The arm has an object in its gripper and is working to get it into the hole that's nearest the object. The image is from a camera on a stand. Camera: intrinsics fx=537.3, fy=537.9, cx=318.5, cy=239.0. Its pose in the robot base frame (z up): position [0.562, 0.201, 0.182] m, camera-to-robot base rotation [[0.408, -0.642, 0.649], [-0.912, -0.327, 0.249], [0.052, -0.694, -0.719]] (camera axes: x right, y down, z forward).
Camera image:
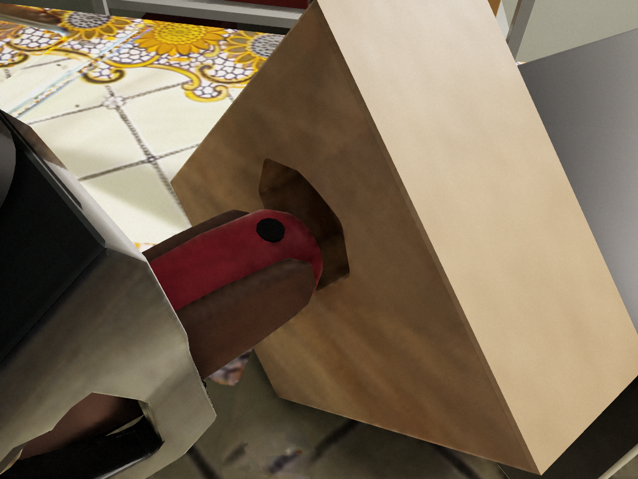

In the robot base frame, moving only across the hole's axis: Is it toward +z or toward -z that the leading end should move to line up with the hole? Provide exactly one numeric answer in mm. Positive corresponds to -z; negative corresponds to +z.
-3.9
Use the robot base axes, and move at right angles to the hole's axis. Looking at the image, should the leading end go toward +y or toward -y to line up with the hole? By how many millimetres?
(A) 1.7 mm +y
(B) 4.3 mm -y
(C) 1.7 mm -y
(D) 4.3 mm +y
A
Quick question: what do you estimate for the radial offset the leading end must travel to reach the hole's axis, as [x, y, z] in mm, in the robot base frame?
[0.9, 1.7, 3.9]
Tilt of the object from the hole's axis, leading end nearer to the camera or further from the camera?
further
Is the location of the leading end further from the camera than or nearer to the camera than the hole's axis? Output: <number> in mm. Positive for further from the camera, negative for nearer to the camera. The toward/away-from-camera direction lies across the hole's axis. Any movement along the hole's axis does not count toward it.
1.9
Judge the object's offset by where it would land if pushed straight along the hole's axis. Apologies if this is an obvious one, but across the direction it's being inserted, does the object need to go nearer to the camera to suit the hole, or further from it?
nearer
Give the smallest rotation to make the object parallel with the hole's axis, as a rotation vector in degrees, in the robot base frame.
[-1, -1, -4]
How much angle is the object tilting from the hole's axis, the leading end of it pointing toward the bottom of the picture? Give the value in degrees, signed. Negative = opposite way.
-2
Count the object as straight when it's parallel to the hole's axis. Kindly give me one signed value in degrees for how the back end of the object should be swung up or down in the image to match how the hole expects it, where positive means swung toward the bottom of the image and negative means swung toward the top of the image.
-2°
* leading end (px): (300, 244)
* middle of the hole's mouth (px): (300, 226)
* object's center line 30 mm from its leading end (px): (193, 306)
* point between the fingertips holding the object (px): (143, 370)
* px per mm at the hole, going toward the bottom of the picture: 4.2
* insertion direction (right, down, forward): [0.79, -0.42, 0.46]
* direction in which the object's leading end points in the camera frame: [0.74, -0.43, 0.51]
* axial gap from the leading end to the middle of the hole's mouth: 1.2 mm
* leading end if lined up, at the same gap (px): (296, 228)
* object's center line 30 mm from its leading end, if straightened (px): (189, 303)
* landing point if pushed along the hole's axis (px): (304, 242)
